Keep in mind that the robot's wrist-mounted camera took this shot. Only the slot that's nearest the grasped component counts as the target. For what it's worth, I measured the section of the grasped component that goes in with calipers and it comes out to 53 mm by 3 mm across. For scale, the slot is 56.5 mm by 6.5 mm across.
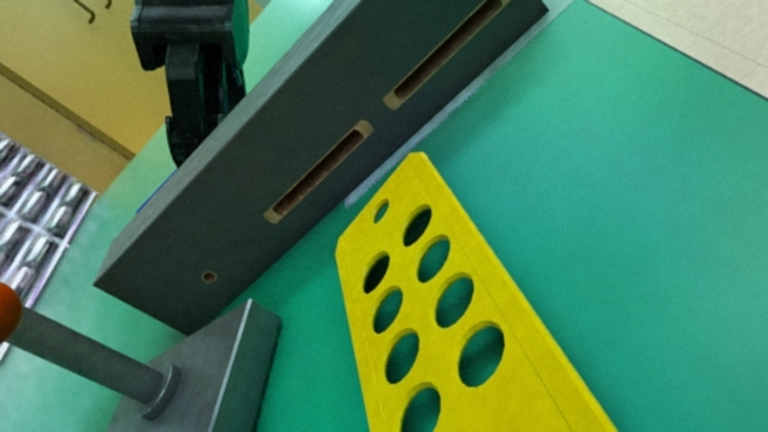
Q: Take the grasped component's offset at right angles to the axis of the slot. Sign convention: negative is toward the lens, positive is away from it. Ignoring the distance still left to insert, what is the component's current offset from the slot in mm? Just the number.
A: -8.2
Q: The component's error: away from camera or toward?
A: Toward the camera.
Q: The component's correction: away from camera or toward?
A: Away from the camera.
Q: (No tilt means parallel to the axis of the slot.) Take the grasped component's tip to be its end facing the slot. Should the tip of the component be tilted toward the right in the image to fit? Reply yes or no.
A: yes
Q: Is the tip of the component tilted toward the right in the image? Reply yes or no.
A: no
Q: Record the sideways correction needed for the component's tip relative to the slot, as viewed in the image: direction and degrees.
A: Right, 3°
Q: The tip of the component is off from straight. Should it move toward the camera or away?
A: toward
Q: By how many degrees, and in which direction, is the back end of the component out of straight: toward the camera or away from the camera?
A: 7°, toward the camera
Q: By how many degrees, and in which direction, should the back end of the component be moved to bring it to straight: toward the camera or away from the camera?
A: 7°, away from the camera
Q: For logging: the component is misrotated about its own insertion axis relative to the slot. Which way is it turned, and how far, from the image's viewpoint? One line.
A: counterclockwise 6 degrees
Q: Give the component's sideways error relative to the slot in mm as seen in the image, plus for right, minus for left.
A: +23.3 mm
